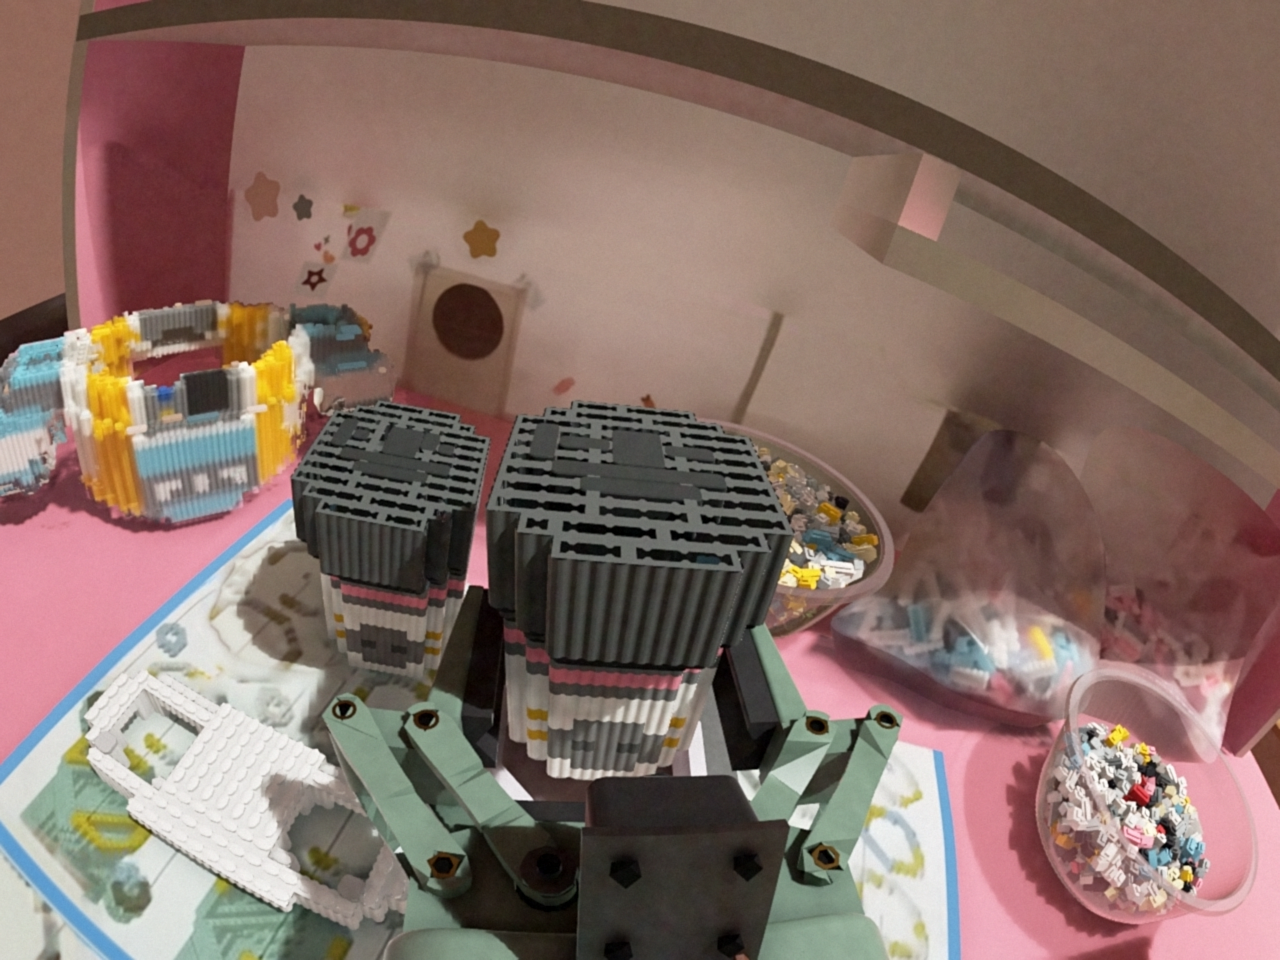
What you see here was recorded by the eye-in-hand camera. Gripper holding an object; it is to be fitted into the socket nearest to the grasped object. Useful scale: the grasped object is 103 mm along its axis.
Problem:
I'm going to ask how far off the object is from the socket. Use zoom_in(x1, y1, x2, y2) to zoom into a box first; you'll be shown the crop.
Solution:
zoom_in(200, 270, 840, 910)
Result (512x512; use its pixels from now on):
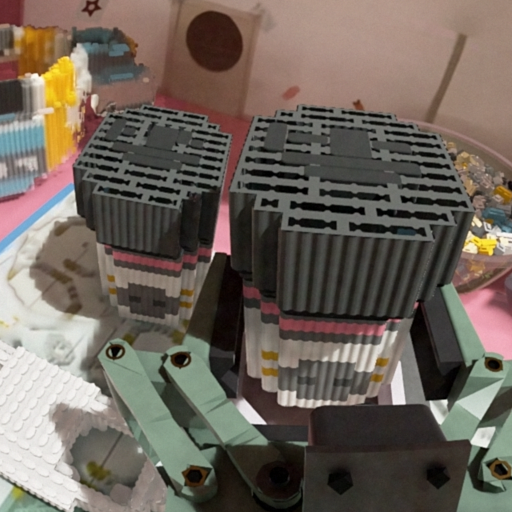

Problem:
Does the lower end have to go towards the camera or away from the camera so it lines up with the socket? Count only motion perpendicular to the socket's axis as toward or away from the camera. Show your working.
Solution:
Lower end at (319, 360), socket at (319, 379)
Gap along the axis ≈ 6.6 mm
Pushed straight in, it lands at (316, 368)
Its miss has a component of 9.5 px away from the camera
Scale that way ≈ 1.82 px/mm
Offset = 9.5 / 1.82 = 5.2 mm
So: Towards

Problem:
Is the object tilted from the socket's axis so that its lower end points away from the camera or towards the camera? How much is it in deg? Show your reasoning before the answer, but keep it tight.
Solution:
If it were straight, the object would be seen about 37° from end-on
It's seen about 39° from end-on
Its upper end leans 39 - 37 = 2° away from the camera, so its lower end points towards the camera
So: Towards, 2°

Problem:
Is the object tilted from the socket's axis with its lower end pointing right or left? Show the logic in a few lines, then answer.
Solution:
Lower end at (319, 360)
50 mm back along its center line: (331, 274)
If it were straight, that would be at (350, 282)
The difference has a component of 21.0 px left
At about 2.75 px/mm, that's 21.0 / 2.75 = 7.6 mm
Its upper end leans asin(7.6 / 50) = 9° that way, so its lower end points right
So: Right

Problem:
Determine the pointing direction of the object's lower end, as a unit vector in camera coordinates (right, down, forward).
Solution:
[-0.13, 0.88, 0.47]
